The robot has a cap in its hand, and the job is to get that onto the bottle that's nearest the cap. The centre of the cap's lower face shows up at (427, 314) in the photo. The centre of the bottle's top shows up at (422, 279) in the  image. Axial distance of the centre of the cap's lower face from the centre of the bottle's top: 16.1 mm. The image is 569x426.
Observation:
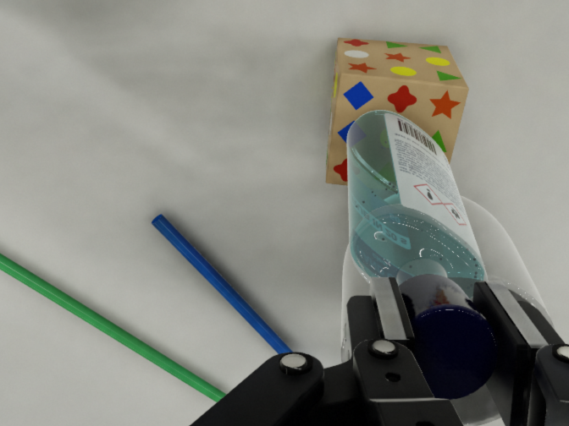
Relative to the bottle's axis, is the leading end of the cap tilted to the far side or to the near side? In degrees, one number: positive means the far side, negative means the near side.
19

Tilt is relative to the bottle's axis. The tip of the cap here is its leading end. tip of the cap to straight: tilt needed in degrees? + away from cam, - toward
-19°

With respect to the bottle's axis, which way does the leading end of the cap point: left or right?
Left

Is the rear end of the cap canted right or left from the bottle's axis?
Right
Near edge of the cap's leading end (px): (418, 274)
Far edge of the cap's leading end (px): (436, 352)
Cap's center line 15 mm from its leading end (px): (438, 335)
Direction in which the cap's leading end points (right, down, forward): [0.01, -0.17, 0.99]
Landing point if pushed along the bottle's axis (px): (420, 278)
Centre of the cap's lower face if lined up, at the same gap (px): (429, 314)
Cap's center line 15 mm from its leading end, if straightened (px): (435, 352)
